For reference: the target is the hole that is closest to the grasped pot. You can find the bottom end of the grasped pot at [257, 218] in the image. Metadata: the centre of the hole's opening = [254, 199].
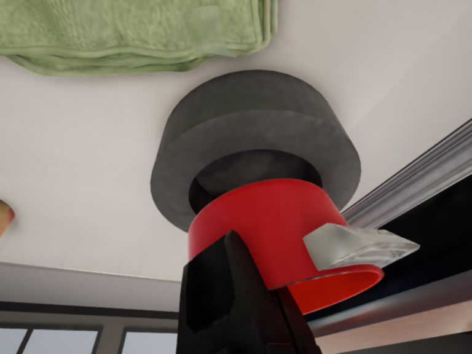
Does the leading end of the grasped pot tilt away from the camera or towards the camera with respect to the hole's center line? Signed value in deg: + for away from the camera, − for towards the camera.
-4

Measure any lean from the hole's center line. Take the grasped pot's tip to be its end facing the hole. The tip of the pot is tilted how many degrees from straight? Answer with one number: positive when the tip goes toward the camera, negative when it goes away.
+4°

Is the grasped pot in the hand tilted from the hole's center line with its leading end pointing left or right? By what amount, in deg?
10° left

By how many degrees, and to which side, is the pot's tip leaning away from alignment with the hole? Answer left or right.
10 degrees, left

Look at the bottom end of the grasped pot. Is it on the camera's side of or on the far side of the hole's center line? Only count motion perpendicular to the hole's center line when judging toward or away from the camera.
camera's side

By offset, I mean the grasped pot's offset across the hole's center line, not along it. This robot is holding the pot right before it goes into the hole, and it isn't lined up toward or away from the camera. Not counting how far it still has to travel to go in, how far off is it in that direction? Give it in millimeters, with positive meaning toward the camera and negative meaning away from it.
+4.7 mm
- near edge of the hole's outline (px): [248, 150]
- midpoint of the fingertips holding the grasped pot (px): [223, 248]
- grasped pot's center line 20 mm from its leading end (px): [268, 251]
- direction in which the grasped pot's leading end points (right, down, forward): [-0.21, -0.75, 0.62]
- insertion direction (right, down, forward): [-0.04, -0.74, 0.67]
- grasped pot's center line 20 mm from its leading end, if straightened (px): [261, 251]
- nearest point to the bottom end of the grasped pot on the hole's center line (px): [257, 223]
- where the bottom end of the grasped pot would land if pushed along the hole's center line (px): [254, 195]
